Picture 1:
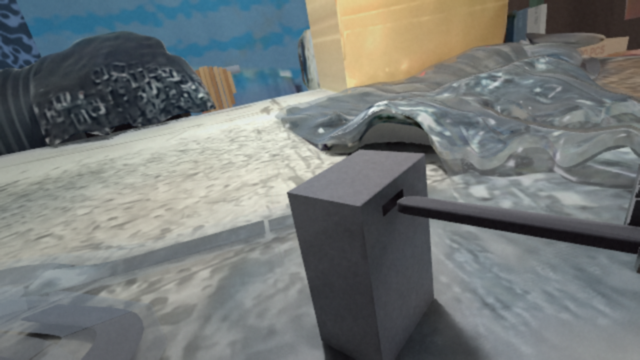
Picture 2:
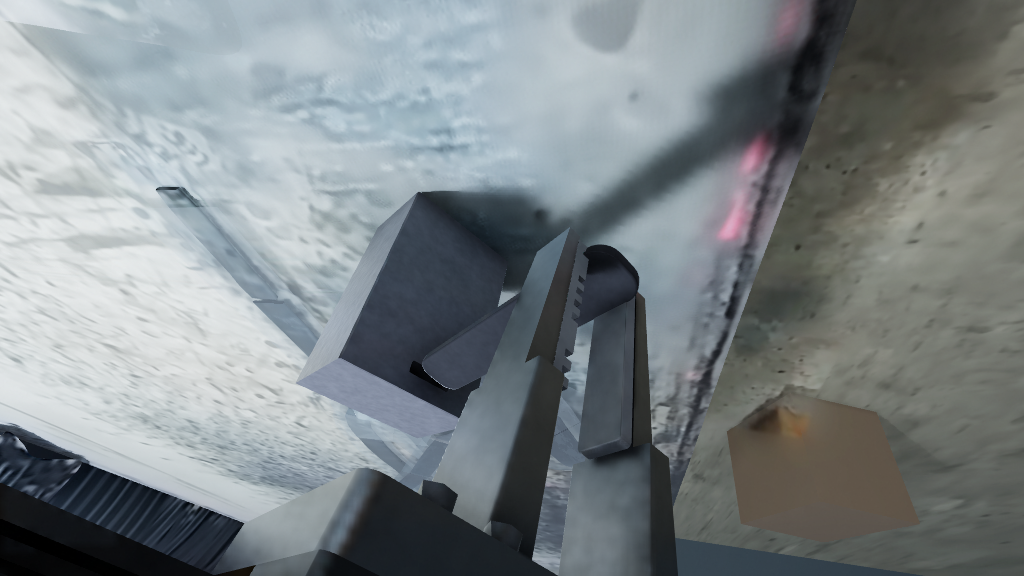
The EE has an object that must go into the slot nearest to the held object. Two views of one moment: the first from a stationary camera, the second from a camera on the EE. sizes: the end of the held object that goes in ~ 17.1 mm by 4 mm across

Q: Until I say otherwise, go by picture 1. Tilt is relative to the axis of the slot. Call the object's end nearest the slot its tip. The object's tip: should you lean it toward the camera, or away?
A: away
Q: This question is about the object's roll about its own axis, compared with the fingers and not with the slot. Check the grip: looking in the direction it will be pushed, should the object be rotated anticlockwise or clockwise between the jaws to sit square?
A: It should be rotated anticlockwise between the jaws.
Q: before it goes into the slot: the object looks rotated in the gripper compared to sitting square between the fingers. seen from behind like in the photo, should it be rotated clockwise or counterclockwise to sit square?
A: counterclockwise
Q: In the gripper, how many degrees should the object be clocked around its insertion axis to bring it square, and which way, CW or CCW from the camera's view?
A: 5° CCW
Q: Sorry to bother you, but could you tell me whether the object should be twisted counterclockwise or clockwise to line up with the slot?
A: Counterclockwise
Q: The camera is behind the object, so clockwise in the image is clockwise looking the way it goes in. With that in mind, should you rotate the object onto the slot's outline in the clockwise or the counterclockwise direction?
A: Rotate it in the counterclockwise direction.
